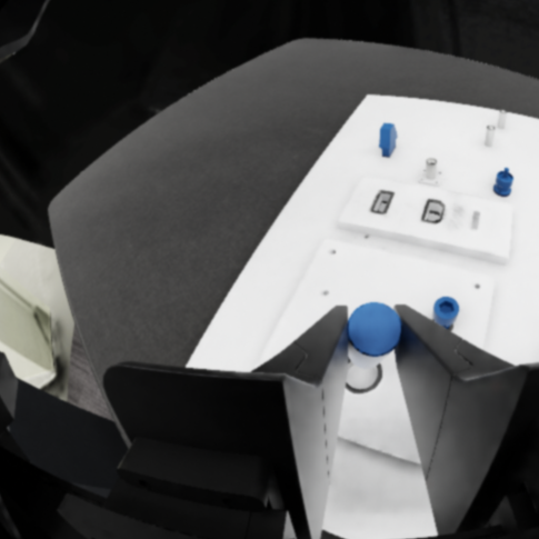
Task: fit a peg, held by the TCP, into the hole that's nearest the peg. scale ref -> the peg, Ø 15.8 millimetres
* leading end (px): [366, 350]
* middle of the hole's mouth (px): [360, 373]
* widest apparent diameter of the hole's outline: 34 px
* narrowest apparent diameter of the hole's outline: 32 px
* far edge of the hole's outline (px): [356, 357]
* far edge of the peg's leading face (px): [361, 332]
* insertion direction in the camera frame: [0.15, 0.58, 0.80]
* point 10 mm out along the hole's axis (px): [358, 366]
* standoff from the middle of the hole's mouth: 27.1 mm
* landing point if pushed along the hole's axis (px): [370, 369]
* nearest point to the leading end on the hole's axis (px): [354, 353]
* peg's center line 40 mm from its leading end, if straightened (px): [354, 304]
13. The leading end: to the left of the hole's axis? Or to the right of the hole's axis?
right
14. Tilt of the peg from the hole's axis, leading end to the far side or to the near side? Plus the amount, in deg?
far side, 16.0 deg
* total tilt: 16.4 deg
